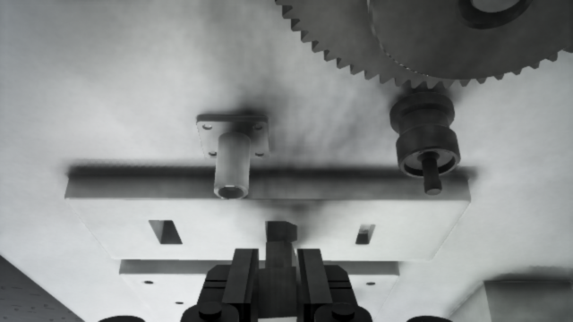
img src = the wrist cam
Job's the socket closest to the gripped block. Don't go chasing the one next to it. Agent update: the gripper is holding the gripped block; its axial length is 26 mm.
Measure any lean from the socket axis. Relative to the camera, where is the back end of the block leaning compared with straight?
Toward the camera
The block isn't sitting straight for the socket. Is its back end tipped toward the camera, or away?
Toward
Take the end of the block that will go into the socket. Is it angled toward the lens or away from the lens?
Away from the lens
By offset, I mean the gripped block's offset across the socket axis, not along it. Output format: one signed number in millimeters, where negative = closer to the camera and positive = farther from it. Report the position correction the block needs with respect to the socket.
-8.9
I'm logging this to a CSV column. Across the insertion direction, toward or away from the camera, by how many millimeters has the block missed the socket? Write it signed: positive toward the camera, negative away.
-8.9
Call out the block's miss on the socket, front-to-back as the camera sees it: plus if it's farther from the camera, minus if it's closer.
+8.9 mm
